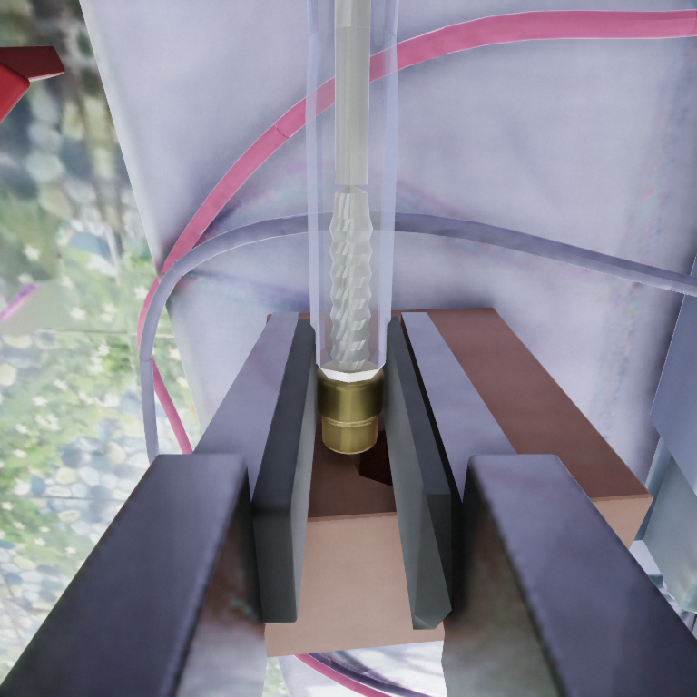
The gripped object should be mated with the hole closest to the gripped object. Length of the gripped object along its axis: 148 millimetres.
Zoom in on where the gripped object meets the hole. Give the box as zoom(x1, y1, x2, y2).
zoom(160, 190, 530, 560)
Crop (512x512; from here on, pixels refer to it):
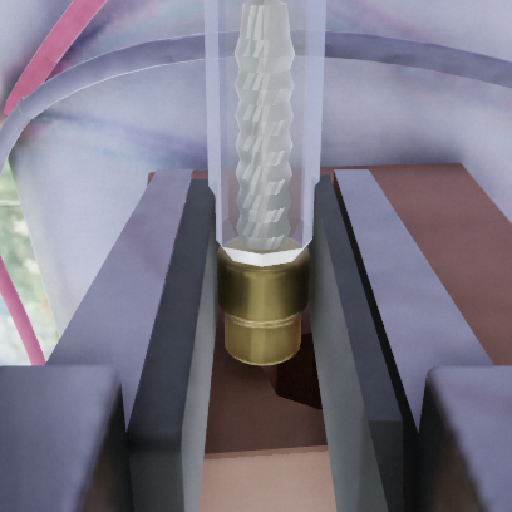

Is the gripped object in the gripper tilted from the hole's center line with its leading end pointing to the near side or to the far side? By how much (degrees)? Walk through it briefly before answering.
Leading end at (262, 349)
30 mm back along its center line: (264, 105)
If it were straight, that would be at (266, 117)
The difference has a component of 16.1 px to the far side
At about 3.56 px/mm, that's 16.1 / 3.56 = 4.5 mm
Its tail end leans asin(4.5 / 30) = 9° that way, so its leading end points to the near side
So: Near side, 9°

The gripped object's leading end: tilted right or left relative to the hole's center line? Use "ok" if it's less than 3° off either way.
ok
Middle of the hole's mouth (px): (316, 367)
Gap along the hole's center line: 2.3 mm
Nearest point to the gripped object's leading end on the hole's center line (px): (318, 353)
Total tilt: 9°
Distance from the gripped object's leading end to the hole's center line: 6.7 mm
